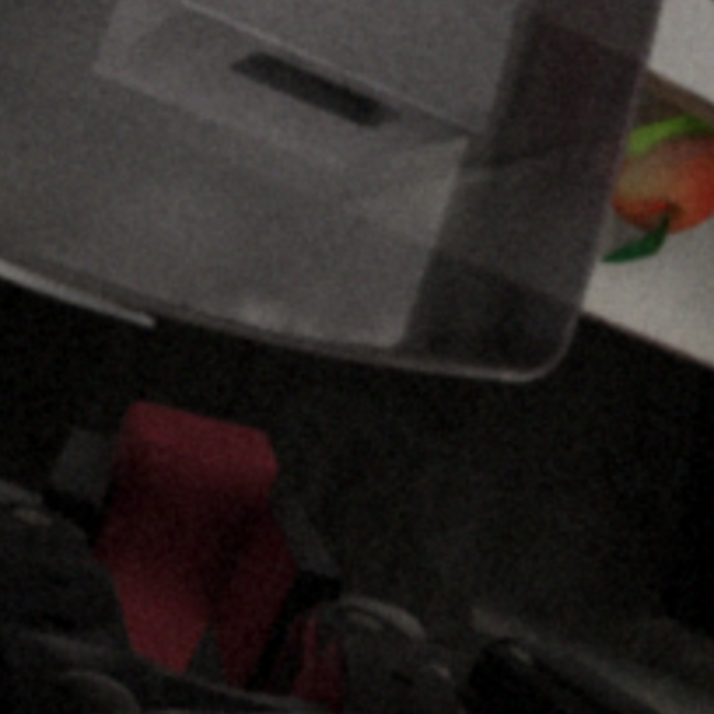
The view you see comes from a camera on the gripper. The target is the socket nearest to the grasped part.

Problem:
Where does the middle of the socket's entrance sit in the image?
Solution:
[317, 92]
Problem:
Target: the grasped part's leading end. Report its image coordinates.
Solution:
[207, 431]
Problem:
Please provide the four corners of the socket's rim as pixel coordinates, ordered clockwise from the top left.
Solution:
[225, 68], [259, 50], [412, 116], [368, 129]
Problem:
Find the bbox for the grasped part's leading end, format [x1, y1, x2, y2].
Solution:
[132, 393, 283, 468]
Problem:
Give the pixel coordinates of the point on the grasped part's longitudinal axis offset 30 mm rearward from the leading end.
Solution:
[139, 589]
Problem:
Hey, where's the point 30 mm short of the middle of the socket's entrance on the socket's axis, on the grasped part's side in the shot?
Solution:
[253, 292]
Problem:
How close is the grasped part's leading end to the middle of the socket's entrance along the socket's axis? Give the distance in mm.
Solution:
50.3 mm
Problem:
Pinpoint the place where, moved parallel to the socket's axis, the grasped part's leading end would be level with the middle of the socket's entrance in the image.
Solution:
[313, 106]
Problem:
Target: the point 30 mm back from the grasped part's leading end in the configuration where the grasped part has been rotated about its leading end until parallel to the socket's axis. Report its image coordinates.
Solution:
[138, 625]
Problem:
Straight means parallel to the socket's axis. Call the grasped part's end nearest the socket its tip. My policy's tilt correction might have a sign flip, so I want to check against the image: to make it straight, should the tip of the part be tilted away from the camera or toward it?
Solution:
The tip should be tilted away from the camera.
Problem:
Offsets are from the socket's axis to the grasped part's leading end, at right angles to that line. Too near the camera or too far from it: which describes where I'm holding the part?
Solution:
Too far from it.
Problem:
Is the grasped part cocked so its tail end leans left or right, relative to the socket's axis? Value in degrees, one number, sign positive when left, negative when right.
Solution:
+3
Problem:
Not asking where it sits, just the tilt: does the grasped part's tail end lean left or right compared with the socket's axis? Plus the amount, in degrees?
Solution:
Left, 3°
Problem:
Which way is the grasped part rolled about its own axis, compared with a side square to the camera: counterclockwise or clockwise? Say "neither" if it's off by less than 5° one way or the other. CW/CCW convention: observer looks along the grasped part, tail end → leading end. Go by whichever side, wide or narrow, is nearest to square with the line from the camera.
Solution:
Clockwise
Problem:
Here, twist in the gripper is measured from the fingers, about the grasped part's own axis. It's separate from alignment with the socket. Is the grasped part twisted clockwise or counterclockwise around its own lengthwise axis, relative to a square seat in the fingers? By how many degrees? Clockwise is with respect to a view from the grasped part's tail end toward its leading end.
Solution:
Clockwise, 10°
